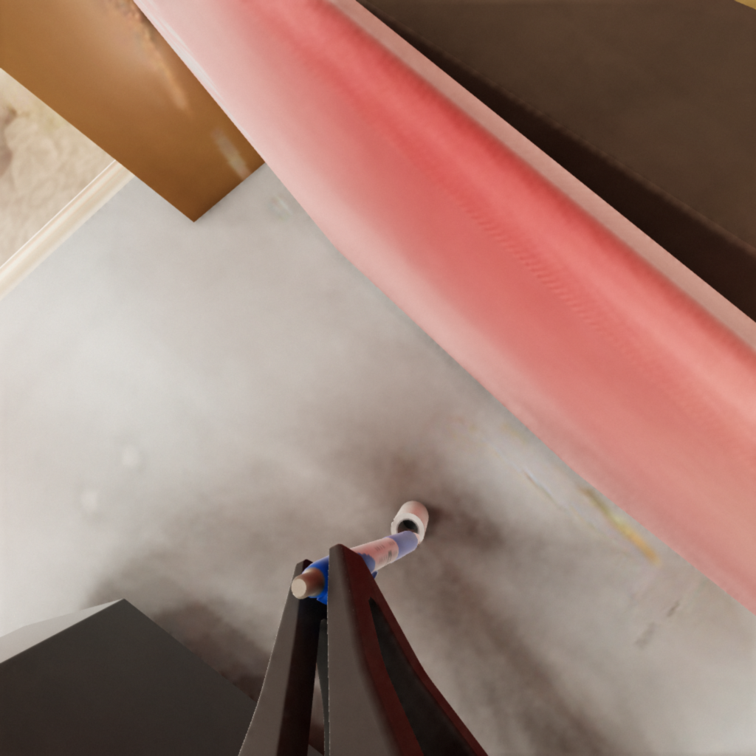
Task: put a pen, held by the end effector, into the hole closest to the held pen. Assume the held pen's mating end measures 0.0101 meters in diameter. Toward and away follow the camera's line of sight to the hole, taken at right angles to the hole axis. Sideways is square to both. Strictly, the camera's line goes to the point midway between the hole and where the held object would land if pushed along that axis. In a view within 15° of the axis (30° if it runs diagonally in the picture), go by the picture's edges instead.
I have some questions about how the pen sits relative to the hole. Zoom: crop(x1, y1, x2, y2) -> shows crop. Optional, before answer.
crop(370, 470, 470, 570)
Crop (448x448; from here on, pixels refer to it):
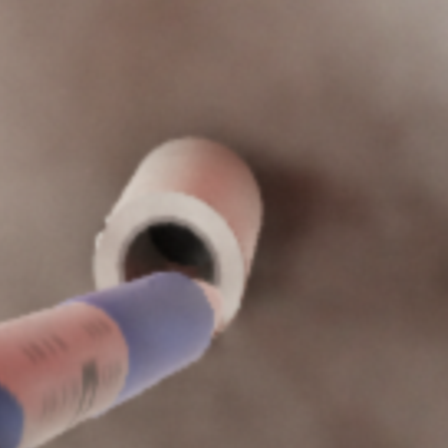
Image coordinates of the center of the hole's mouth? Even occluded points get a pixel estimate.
(168, 270)
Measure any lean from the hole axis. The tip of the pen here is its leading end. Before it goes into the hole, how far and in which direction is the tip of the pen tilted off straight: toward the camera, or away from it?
7° away from the camera
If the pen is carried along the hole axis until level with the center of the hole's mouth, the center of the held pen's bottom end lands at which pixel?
(223, 251)
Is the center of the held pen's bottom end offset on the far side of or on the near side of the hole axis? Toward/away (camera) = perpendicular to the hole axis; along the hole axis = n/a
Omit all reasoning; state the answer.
near side
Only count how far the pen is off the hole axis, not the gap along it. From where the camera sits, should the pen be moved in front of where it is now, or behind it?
behind
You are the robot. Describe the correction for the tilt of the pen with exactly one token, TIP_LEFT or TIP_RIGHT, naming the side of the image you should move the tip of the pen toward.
TIP_LEFT
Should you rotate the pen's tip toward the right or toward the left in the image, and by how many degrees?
Toward the left, 10°
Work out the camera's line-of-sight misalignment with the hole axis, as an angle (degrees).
16°
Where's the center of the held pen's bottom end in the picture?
(207, 303)
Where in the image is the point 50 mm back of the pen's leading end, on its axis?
(107, 348)
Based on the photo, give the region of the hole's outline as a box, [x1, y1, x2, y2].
[124, 222, 213, 317]
